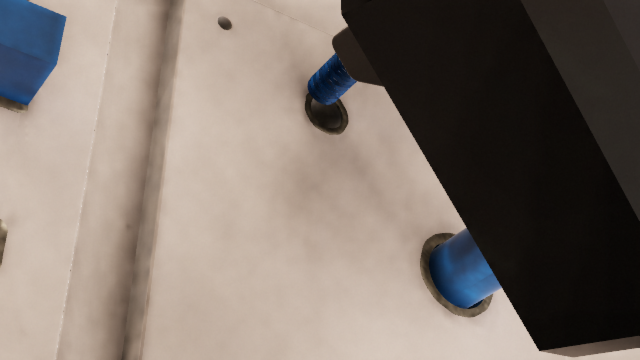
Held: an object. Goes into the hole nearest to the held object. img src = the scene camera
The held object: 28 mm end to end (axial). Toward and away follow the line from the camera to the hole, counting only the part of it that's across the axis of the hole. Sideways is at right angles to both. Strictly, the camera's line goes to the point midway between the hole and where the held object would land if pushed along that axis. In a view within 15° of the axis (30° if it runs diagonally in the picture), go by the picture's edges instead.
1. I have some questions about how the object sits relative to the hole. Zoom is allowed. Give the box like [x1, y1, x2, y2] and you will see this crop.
[270, 40, 370, 140]
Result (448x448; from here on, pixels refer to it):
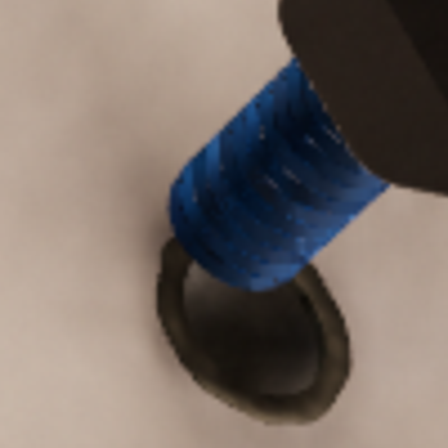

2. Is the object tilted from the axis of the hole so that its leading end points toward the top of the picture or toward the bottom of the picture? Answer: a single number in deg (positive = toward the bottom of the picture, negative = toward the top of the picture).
0.7

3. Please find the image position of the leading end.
[233, 226]

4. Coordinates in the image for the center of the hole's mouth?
[254, 321]

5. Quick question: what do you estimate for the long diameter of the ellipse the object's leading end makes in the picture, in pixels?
155 px

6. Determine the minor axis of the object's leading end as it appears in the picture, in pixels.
104 px

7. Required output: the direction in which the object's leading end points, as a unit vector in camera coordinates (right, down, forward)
[-0.53, 0.46, 0.71]

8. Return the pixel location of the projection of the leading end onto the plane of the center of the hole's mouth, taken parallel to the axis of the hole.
[209, 248]

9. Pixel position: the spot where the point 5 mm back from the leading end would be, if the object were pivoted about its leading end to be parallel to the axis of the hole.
[284, 177]
